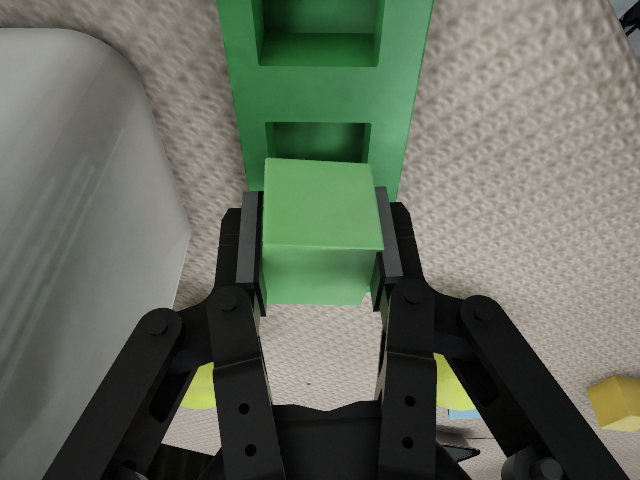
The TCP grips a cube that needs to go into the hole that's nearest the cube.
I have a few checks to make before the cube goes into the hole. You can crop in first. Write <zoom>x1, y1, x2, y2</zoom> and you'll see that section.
<zoom>190, 100, 440, 350</zoom>
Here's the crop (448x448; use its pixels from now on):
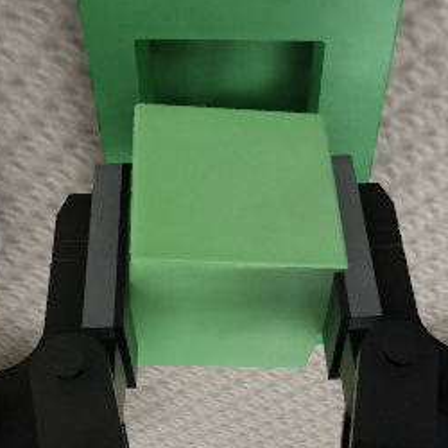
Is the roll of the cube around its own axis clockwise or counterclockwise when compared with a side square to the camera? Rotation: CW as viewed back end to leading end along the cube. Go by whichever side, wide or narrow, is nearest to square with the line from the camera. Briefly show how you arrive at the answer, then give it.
Across its leading end, its midline runs from (131, 165) to (305, 174)
Square to the camera, that would run from (132, 174) to (307, 165)
So it's rolled about 9° clockwise
=> clockwise
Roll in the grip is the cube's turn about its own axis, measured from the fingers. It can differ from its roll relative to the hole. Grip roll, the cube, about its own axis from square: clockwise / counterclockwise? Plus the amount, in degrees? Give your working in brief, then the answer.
Across its leading end, its midline runs from (131, 165) to (305, 174)
Square in the fingers, that would run from (132, 173) to (307, 166)
So it's rolled about 7° clockwise
=> 7 deg clockwise
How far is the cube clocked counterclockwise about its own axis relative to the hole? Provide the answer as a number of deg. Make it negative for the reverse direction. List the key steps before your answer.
Across its leading end, its midline runs from (131, 165) to (305, 174)
Matched to the hole, that would run from (132, 173) to (307, 167)
So it's rolled about 7° clockwise
=> -7
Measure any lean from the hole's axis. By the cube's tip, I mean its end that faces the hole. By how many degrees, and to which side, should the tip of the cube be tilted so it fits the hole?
4° to the right
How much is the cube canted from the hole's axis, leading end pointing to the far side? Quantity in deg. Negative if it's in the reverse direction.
-3
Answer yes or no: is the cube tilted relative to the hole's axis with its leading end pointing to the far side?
no
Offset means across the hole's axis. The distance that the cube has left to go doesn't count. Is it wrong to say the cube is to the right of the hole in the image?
Yes
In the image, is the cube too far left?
Yes
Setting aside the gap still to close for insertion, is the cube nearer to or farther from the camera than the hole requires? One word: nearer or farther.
farther
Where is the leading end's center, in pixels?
(220, 170)
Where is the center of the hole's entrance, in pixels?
(229, 112)
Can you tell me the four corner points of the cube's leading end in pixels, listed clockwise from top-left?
(134, 101), (325, 112), (289, 226), (129, 220)
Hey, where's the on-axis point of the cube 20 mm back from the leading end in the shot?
(224, 249)
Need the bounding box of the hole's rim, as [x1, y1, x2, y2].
[133, 38, 325, 175]
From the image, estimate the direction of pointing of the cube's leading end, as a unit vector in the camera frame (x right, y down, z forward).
[-0.05, -0.81, 0.58]
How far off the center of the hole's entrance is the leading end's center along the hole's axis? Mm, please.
14.7 mm
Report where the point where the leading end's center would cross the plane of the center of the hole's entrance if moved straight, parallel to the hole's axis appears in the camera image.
(221, 121)
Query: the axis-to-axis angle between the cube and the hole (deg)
5
